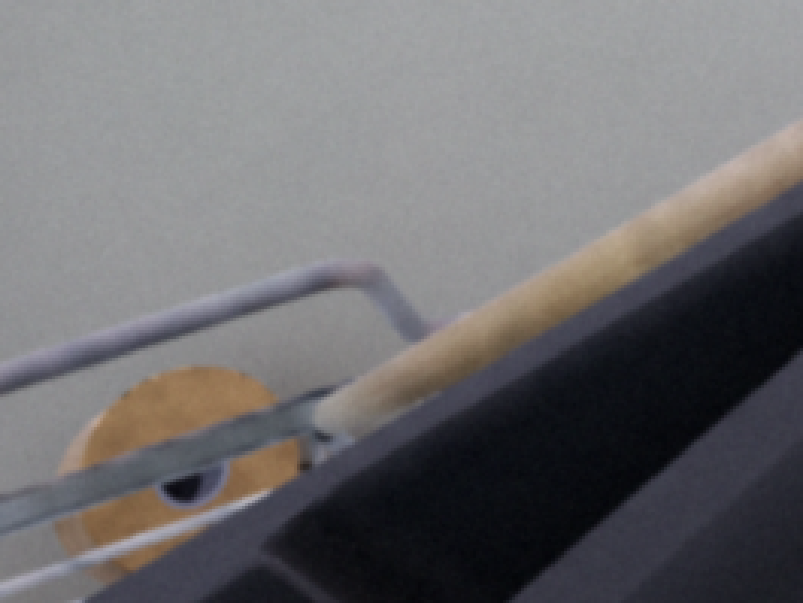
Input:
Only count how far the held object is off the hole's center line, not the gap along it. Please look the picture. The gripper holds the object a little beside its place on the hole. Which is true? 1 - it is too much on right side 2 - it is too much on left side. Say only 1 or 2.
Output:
1
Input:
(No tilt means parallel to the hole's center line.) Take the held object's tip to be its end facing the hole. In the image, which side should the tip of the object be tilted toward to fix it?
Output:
Right
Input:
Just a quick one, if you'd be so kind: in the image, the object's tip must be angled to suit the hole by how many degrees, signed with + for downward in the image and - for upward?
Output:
-3°
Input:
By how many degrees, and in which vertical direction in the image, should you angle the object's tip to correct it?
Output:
3° up
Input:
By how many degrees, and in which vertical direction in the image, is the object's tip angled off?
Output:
3° down
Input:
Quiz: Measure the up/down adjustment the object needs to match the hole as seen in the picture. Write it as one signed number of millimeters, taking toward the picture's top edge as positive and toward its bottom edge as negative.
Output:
+1.4 mm
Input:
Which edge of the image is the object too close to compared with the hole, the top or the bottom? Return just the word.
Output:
bottom
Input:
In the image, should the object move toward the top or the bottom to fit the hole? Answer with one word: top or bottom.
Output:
top
